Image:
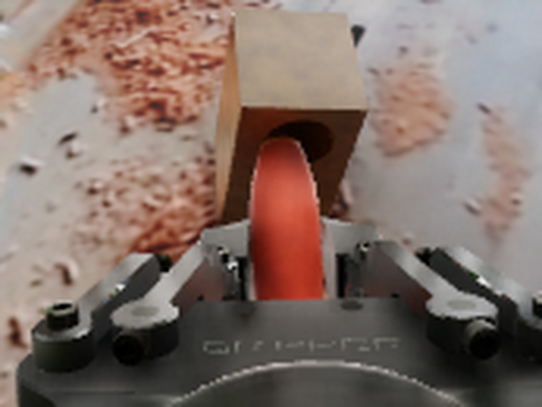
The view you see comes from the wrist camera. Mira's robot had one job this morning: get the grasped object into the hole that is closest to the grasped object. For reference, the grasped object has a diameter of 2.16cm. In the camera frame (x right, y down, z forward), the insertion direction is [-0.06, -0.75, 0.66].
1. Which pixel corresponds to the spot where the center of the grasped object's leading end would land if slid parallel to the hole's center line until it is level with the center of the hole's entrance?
(280, 145)

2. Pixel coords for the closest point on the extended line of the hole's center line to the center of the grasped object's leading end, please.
(299, 146)

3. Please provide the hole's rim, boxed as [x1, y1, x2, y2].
[262, 120, 335, 165]

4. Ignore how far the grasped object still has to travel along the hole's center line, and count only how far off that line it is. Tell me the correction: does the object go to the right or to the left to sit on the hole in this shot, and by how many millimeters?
To the right, 6 millimeters

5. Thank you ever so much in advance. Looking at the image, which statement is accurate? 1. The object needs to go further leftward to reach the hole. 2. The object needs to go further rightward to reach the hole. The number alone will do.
2

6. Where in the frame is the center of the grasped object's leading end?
(280, 148)

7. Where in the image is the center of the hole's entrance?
(299, 143)

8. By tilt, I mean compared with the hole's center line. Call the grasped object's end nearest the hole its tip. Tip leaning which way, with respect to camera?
Toward the camera.

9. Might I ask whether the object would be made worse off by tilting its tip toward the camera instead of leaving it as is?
Yes

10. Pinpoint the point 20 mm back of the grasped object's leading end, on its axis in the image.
(283, 201)

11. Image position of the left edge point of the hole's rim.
(262, 148)
